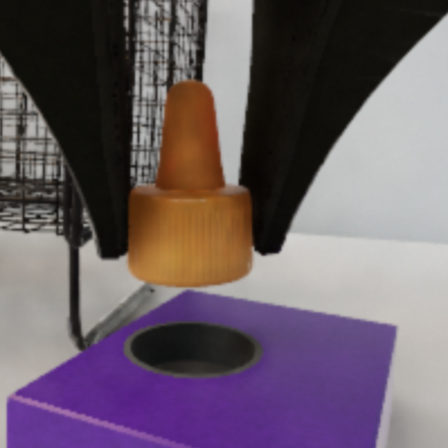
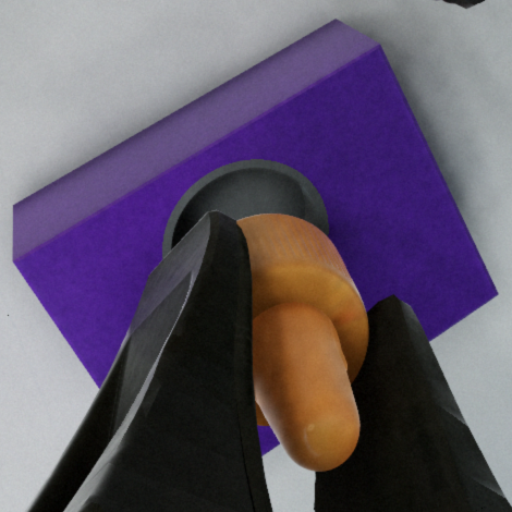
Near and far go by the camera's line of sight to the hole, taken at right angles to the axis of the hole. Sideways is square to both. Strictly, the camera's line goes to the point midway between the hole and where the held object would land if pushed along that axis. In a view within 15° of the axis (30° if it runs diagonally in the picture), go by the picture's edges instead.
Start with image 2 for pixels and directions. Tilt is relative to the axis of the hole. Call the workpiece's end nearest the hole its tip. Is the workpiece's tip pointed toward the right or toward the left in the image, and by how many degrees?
Toward the right, 2.9°

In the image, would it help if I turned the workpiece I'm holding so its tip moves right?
No

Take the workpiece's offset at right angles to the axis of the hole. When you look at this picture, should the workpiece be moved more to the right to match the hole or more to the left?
right

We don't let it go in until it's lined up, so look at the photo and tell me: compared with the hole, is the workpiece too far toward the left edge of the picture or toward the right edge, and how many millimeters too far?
Toward the left edge, 2.2 mm

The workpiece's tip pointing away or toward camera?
away
